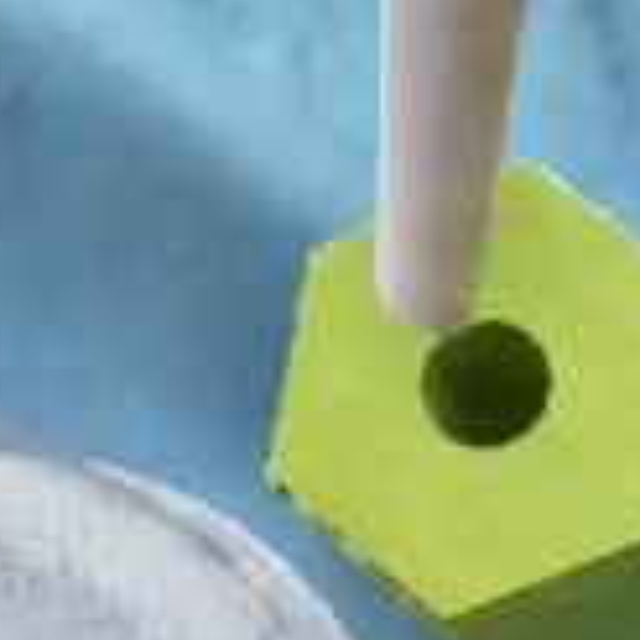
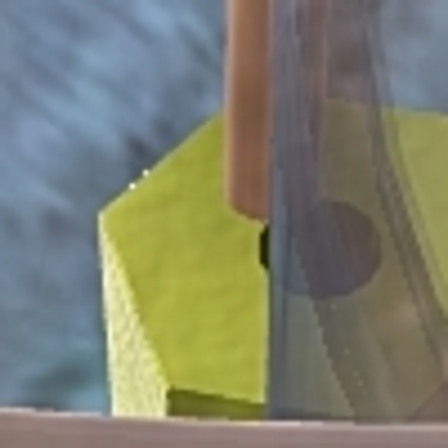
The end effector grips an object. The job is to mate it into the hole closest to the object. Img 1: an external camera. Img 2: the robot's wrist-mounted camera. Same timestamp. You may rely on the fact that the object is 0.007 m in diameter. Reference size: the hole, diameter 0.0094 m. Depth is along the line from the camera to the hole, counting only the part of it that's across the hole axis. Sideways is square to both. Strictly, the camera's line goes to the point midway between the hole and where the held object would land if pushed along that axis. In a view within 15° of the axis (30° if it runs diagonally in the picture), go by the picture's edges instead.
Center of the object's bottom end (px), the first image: (430, 285)
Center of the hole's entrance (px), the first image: (485, 384)
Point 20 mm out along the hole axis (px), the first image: (431, 290)
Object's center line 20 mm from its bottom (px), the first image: (440, 167)
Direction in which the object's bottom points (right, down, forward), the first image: [0.02, 0.21, 0.98]
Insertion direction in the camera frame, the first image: [0.23, 0.21, 0.95]
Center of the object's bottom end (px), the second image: (272, 195)
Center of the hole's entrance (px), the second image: (320, 248)
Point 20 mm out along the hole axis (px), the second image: (329, 102)
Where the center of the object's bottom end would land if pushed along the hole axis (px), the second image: (269, 268)
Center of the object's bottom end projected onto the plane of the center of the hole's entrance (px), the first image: (458, 334)

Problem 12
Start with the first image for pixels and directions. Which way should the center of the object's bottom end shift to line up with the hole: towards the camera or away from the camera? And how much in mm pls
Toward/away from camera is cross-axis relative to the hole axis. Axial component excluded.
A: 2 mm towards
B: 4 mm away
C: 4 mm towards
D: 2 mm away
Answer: C

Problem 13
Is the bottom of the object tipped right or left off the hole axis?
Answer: Left

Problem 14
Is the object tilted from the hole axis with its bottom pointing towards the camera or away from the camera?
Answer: Away

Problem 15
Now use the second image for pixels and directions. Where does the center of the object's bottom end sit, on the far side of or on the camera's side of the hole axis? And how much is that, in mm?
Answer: 2 mm to the camera's side

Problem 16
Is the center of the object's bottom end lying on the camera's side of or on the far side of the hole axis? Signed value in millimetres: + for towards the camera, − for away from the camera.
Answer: 2

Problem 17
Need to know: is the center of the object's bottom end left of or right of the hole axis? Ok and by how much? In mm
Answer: 4 mm left
